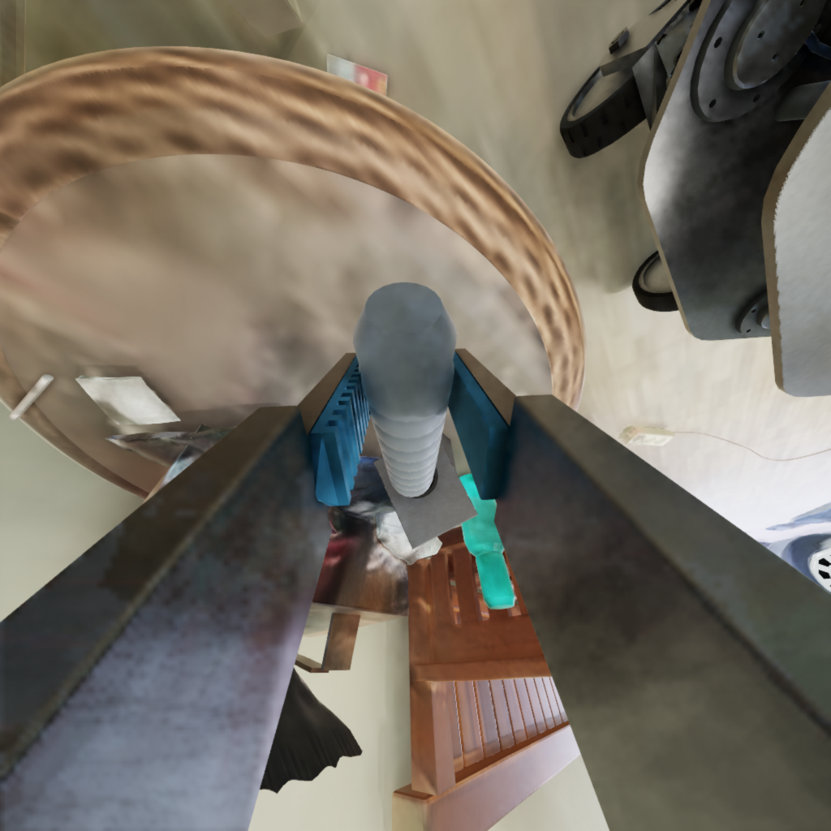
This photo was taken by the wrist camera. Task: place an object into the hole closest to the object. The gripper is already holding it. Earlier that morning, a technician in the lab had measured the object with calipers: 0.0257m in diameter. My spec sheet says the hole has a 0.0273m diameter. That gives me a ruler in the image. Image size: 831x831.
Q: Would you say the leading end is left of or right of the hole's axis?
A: left
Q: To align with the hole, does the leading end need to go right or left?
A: right
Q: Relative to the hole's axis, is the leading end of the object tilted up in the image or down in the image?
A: down
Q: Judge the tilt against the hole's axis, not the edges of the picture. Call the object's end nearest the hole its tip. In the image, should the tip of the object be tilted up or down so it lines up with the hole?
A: up
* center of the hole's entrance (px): (416, 475)
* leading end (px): (411, 476)
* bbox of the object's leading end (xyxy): [390, 456, 432, 497]
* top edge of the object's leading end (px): (411, 456)
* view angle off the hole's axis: 1°
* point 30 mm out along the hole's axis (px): (415, 476)
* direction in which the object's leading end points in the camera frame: [0.00, 0.50, 0.87]
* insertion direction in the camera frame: [0.02, 0.22, 0.98]
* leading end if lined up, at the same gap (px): (416, 475)
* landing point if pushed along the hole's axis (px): (411, 475)
